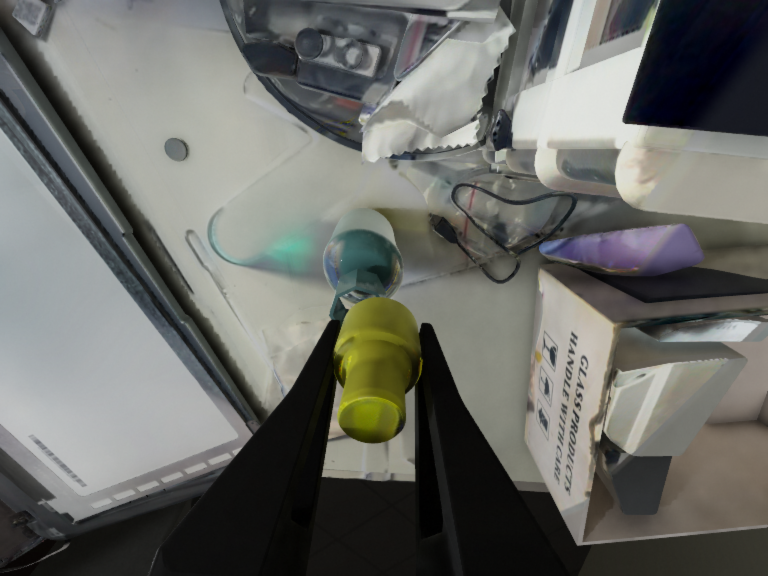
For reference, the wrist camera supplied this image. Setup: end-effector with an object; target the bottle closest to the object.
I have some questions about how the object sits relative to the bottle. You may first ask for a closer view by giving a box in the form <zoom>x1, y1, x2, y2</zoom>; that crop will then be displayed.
<zoom>240, 250, 500, 510</zoom>
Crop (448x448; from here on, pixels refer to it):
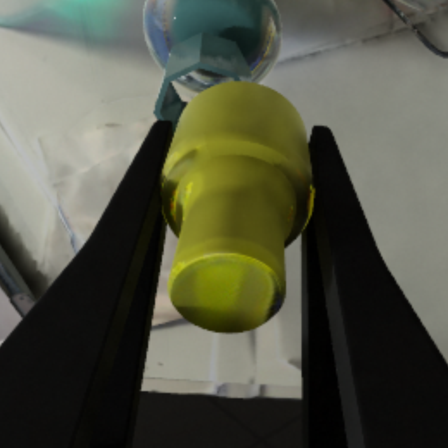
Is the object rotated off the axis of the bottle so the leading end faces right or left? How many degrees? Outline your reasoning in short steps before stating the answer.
Leading end at (241, 141)
30 mm back along its center line: (233, 221)
If it were straight, that would be at (245, 225)
The difference has a component of 12.0 px left
At about 5.85 px/mm, that's 12.0 / 5.85 = 2.1 mm
Its tail end leans asin(2.1 / 30) = 4° that way, so its leading end points right
So: Right, 4°
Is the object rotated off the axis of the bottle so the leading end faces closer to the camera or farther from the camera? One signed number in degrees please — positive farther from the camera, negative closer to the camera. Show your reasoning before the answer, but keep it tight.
If it were straight, the object would be seen about 28° from end-on
It's seen about 27° from end-on
Its tail end leans 28 - 27 = 1° closer to the camera, so its leading end points farther from the camera
So: 1
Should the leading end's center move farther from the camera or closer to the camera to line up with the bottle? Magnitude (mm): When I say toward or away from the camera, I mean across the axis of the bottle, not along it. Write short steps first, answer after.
Leading end at (241, 141), bottle at (204, 109)
Gap along the axis ≈ 13.9 mm
Pushed straight on, it lands at (240, 113)
Its miss has a component of 4.1 px farther from the camera
Scale that way ≈ 3.84 px/mm
Offset = 4.1 / 3.84 = 1.1 mm
So: Closer, 1.1 mm
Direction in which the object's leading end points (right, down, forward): [0.04, -0.34, 0.94]
